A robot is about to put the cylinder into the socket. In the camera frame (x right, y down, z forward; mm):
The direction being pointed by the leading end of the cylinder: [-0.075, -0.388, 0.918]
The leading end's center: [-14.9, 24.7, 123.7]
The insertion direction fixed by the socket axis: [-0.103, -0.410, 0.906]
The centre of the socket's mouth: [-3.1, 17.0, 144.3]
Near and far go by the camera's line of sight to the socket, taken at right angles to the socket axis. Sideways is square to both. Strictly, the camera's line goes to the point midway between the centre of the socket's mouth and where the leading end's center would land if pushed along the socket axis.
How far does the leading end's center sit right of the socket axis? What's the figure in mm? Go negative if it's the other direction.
-13.9

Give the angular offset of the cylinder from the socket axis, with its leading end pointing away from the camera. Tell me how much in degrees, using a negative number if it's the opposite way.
1

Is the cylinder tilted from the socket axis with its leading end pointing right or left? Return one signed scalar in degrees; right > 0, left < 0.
2

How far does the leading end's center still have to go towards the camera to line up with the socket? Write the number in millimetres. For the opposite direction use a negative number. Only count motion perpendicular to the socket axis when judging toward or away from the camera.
-2.0
